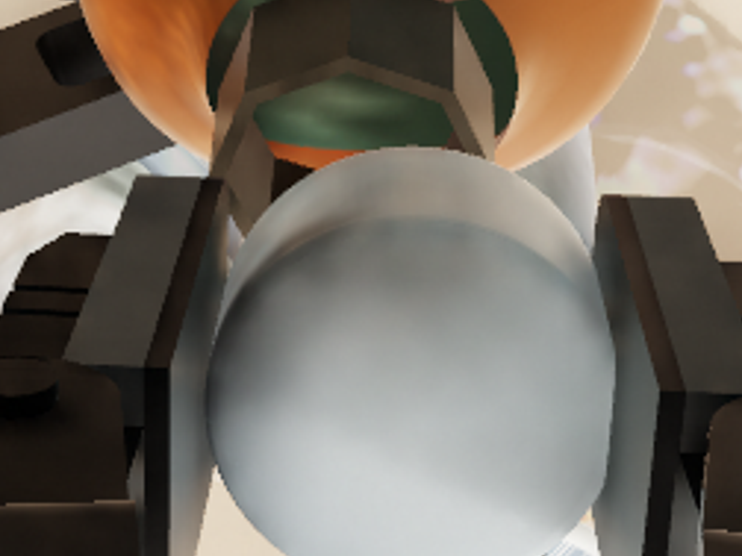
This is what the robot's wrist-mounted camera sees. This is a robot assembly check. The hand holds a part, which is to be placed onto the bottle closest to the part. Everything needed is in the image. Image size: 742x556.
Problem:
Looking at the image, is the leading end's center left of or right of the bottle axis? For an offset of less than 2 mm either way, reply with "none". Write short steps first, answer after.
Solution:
Leading end at (412, 322), bottle at (351, 177)
Gap along the axis ≈ 18.6 mm
Pushed straight on, it lands at (412, 180)
Its miss has a component of 61.7 px right
Scale that way ≈ 11.82 px/mm
Offset = 61.7 / 11.82 = 5.2 mm
Answer: Right
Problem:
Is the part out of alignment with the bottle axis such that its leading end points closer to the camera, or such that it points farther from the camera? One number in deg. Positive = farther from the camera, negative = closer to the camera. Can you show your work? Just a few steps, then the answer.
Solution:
Leading end at (412, 322)
10 mm back along its center line: (412, 376)
If it were straight, that would be at (411, 410)
The difference has a component of 30.0 px closer to the camera
At about 10.01 px/mm, that's 30.0 / 10.01 = 3.0 mm
Its tail end leans asin(3.0 / 10) = 17° that way, so its leading end points farther from the camera
Answer: 17
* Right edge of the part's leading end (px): (603, 327)
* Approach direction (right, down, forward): [0.05, -0.64, 0.77]
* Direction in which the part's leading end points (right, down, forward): [0.05, -0.38, 0.92]
